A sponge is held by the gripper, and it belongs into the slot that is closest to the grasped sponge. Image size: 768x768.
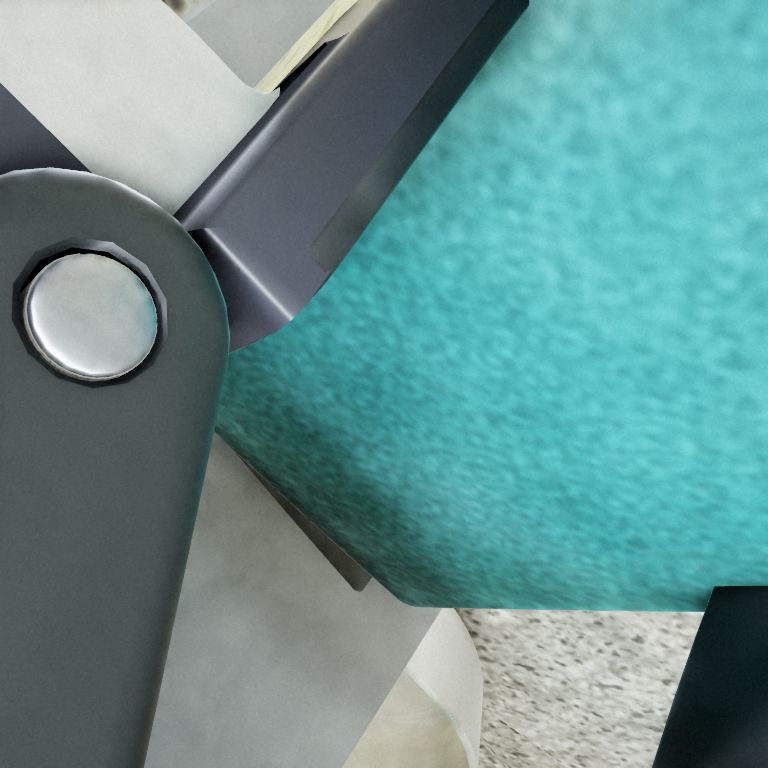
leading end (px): (280, 422)
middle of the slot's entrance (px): (273, 411)
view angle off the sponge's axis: 31 degrees
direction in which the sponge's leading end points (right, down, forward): [-0.60, 0.20, 0.78]
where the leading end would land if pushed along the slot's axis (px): (248, 420)
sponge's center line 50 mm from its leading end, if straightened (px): (529, 437)

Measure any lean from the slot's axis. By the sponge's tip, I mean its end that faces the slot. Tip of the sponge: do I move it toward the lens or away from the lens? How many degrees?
Toward the lens, 3°

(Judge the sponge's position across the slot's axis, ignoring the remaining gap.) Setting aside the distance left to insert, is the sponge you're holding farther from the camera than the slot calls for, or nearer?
Nearer

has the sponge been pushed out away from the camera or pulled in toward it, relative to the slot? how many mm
pulled in toward the camera, 4.6 mm

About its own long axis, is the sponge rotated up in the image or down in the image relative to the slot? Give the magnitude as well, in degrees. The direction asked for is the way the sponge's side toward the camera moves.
down, 3 degrees

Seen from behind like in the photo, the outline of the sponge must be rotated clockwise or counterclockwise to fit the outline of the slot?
clockwise

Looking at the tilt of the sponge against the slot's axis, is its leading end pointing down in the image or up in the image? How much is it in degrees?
down, 11 degrees
